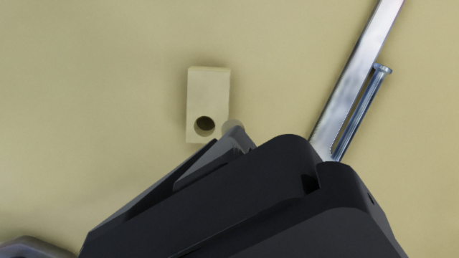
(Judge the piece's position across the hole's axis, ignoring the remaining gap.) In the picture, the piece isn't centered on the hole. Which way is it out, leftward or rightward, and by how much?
Rightward, 16 mm
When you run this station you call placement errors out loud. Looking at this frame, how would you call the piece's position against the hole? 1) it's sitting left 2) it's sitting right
2
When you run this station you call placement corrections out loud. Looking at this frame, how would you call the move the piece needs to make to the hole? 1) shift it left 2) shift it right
1
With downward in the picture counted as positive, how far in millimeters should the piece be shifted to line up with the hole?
+5 mm
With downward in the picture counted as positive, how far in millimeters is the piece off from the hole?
-5 mm
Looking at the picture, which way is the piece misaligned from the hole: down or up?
Up
